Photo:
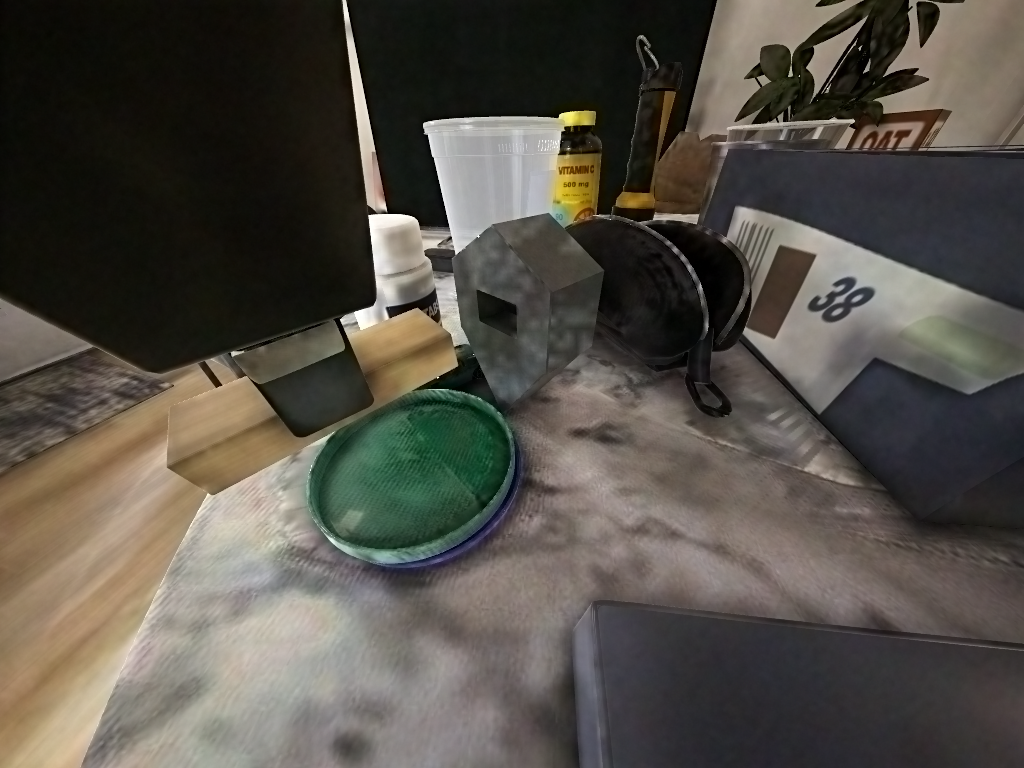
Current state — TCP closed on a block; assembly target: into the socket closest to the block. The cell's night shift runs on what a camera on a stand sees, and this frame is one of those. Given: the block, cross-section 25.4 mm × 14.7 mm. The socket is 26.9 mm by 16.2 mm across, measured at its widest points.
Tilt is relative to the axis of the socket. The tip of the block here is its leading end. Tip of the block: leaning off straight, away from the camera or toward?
Toward
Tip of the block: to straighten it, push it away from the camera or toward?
Away
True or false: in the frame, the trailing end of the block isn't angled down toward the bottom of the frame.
False
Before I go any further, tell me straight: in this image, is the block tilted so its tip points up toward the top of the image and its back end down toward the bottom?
Yes
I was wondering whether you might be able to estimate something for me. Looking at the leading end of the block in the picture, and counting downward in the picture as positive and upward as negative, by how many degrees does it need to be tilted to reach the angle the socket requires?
+2°
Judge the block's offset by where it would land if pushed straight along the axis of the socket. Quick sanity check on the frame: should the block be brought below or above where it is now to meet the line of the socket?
Below
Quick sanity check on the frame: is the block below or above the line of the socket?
Above
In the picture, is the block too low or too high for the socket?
It's too high in the picture.
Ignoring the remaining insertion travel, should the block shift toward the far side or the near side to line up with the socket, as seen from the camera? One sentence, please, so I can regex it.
It should shift toward the far side.
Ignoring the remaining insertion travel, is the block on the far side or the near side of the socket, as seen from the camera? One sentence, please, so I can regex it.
It is on the near side.
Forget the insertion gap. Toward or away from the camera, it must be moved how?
Away from the camera
